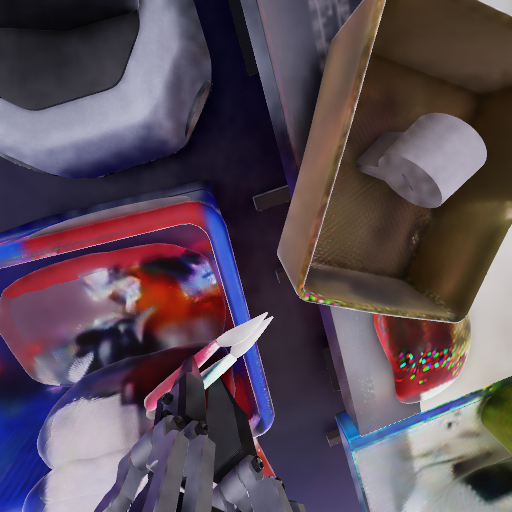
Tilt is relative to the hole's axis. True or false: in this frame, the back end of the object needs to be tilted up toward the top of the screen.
False
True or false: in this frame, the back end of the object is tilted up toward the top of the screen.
True
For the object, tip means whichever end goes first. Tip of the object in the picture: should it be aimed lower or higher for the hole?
higher
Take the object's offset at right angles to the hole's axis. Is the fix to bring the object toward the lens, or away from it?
Toward the lens, 4.6 mm.
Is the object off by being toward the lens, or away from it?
Away from the lens, 4.6 mm.
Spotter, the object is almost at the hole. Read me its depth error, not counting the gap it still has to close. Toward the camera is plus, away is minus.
-4.6 mm
